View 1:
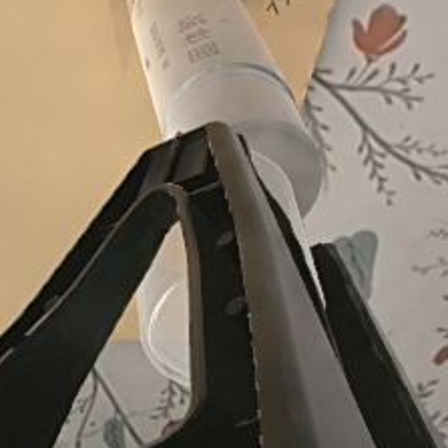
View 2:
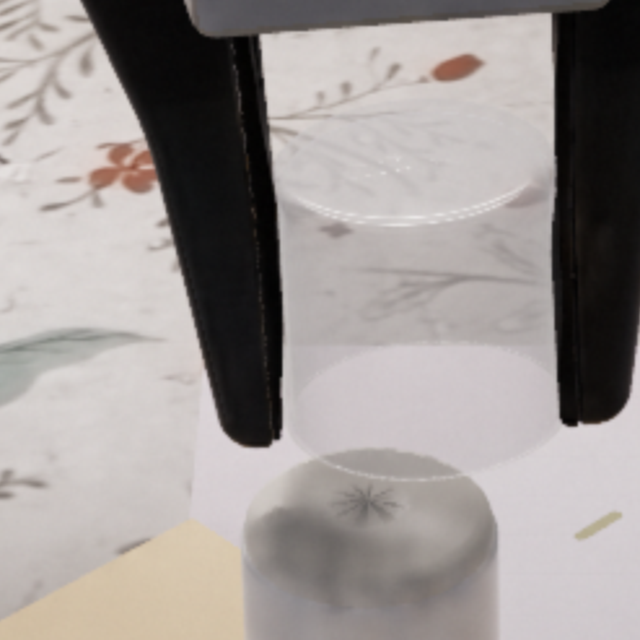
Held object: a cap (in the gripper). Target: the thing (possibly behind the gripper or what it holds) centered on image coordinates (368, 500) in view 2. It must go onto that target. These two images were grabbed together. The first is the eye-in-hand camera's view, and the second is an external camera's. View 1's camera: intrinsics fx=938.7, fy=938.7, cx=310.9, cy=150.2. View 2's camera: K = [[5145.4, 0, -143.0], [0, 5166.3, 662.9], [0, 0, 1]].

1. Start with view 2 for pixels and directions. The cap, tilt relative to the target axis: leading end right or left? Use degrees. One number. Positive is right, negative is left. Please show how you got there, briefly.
Leading end at (427, 409)
20 mm back along its center line: (414, 212)
If it were straight, that would be at (423, 222)
The difference has a component of 7.9 px left
At about 11.35 px/mm, that's 7.9 / 11.35 = 0.7 mm
Its rear end leans asin(0.7 / 20) = 2° that way, so its leading end points right
=> +2

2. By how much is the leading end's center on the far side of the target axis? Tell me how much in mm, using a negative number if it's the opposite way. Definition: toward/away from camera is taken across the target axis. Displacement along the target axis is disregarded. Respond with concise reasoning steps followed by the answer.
View 2: leading end at (427, 409), target at (368, 500)
View 1: leading end at (212, 213), target at (260, 193)
Let g be the gap along the axis, d the offset away from view 2's camera, and s the offset to the right in view 2
s ≈ 5.5 mm
In view 2 it looks 8.1 mm out along the axis: 0.81 g + 0.58 d = 8.1
In view 1 it looks -8.0 mm across the axis (right is positive): -0.97 d - 0.25 s = -8.0
Solving: g = 5.1 mm, d = 6.8 mm
=> +6.8

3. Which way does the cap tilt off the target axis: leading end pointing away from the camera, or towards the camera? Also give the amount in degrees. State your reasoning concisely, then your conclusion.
If it were straight, the cap would be seen about 55° from end-on
It's seen about 61° from end-on
Its rear end leans 61 - 55 = 6° away from the camera, so its leading end points towards the camera
=> towards, 6 degrees

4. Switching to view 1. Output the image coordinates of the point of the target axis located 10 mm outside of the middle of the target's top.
(274, 228)

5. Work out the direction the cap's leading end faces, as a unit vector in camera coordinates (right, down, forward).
[-0.21, -0.57, 0.80]

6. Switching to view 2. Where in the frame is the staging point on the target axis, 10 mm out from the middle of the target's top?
(365, 409)

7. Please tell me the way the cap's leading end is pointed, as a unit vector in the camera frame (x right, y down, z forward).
[0.11, 0.84, 0.52]

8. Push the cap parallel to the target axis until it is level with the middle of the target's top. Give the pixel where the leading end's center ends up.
(428, 454)

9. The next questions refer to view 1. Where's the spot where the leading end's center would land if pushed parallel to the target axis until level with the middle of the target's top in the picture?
(206, 195)
